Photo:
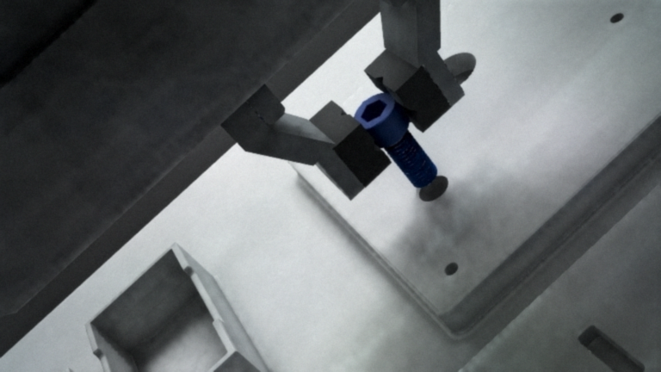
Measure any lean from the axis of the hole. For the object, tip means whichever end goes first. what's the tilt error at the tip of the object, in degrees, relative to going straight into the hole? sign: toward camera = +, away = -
-4°
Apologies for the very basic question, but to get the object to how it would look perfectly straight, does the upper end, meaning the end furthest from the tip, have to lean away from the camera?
Yes
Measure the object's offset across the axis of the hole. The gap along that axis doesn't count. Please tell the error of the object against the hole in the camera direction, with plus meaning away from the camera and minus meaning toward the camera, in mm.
+3 mm
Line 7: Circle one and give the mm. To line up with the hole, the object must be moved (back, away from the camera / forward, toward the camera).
Forward, toward the camera, 3 mm
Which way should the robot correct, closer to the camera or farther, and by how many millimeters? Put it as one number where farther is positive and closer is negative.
-3 mm
